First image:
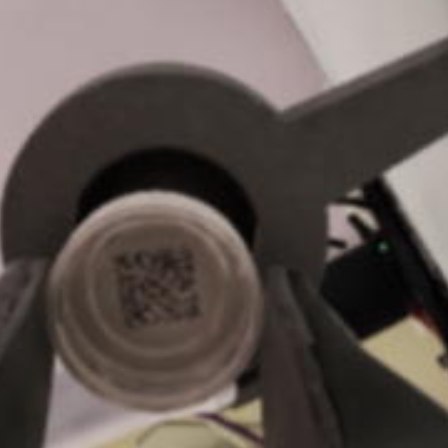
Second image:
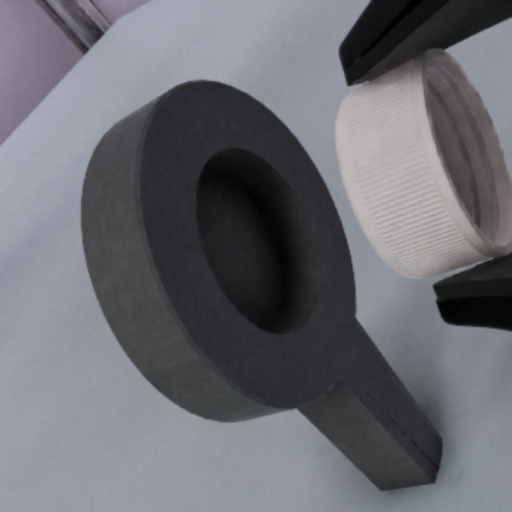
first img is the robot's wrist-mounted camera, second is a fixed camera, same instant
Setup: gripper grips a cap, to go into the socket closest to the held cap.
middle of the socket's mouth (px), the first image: [164, 241]
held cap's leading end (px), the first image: [157, 285]
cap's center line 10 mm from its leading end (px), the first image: [155, 304]
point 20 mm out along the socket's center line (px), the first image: [160, 278]
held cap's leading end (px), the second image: [383, 187]
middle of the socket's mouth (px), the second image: [262, 240]
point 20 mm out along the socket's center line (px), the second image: [365, 197]
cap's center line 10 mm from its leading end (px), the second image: [446, 161]
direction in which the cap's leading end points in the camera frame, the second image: [-0.76, 0.25, 0.60]
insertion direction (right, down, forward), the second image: [-0.72, 0.24, 0.65]
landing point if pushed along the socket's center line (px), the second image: [261, 238]
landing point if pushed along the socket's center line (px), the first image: [162, 242]
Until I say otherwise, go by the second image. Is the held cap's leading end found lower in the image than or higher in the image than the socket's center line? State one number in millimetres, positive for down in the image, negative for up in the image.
0
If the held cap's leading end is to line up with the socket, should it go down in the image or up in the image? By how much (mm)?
0 mm
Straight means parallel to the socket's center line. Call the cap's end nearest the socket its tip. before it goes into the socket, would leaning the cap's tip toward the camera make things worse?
yes
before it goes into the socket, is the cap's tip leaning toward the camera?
yes
